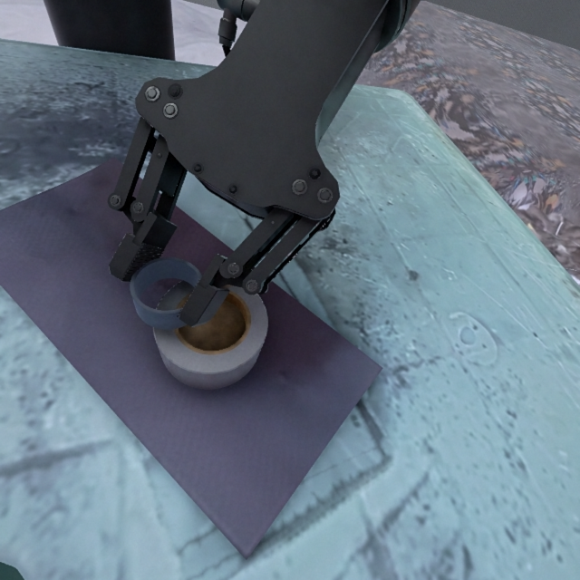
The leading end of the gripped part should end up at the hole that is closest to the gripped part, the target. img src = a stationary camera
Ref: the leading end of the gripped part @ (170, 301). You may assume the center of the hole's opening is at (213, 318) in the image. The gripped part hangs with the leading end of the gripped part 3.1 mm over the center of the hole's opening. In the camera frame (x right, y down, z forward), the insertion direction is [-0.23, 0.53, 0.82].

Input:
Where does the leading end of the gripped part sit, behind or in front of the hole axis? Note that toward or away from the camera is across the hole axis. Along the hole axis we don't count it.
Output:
behind

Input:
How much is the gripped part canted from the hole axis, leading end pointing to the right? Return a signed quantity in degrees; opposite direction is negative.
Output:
-2.1

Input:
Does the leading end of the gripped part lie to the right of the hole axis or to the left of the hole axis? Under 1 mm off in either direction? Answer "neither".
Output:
left
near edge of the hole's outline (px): (217, 350)
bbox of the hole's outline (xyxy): [177, 289, 247, 351]
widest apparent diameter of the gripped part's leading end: 68 px
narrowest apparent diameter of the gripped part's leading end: 54 px
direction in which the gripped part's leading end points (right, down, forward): [-0.26, 0.55, 0.80]
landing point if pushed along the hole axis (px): (171, 304)
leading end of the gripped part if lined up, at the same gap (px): (213, 315)
